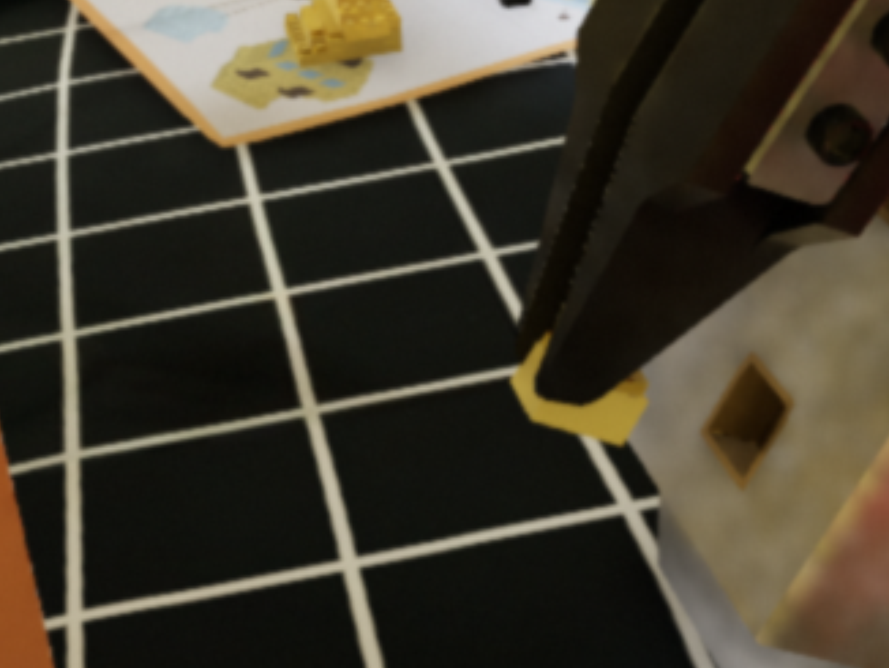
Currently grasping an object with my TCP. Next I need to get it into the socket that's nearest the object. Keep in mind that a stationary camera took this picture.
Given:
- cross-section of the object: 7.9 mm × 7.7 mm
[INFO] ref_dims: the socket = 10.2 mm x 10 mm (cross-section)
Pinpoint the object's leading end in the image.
(626, 399)

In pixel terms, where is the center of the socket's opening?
(746, 419)

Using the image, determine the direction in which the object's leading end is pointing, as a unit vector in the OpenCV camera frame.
[0.92, 0.27, 0.28]

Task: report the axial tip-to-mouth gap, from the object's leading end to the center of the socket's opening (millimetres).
16.4 mm

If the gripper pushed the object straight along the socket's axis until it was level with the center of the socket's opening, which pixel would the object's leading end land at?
(747, 433)

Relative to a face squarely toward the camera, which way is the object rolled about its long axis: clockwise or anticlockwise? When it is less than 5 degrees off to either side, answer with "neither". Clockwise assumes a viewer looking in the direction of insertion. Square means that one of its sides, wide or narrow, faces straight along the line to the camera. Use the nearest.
clockwise

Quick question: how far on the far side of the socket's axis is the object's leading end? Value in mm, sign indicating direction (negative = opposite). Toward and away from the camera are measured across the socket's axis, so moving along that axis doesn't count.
-1.0

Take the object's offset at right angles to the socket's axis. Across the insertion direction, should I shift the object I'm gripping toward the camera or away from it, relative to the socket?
I should shift it away from the camera.
